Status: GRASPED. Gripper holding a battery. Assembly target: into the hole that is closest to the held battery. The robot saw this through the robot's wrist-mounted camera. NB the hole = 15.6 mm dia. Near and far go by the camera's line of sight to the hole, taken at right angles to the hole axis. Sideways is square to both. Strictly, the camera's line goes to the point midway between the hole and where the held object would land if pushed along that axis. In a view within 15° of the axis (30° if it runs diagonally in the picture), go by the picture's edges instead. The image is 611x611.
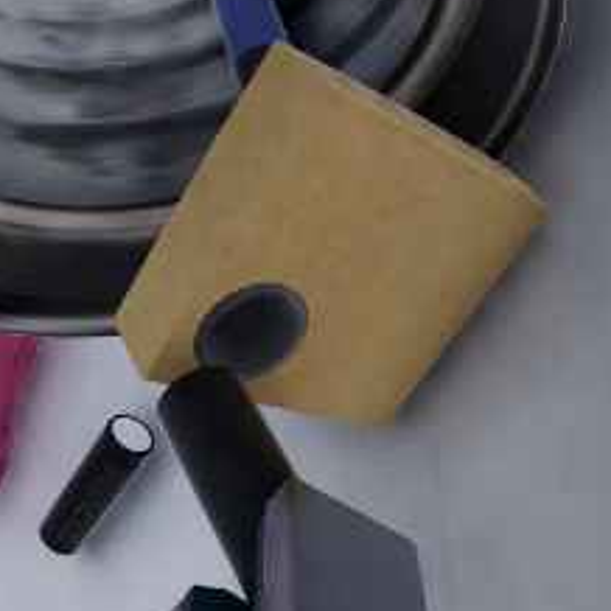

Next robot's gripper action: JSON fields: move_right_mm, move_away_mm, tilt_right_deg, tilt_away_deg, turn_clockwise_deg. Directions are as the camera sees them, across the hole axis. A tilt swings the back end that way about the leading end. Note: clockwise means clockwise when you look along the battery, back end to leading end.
{"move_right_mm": 11.9, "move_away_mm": -2.3, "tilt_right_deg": 0, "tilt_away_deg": -9, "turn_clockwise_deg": 0}
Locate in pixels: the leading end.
(194, 390)
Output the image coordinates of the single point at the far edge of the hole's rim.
(268, 365)
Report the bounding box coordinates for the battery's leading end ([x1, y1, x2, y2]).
[153, 358, 234, 420]
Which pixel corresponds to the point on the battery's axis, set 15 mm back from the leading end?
(234, 465)
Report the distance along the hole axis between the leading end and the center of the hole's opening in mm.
1.9 mm
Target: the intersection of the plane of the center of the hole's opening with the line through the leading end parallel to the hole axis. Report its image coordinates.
(190, 382)
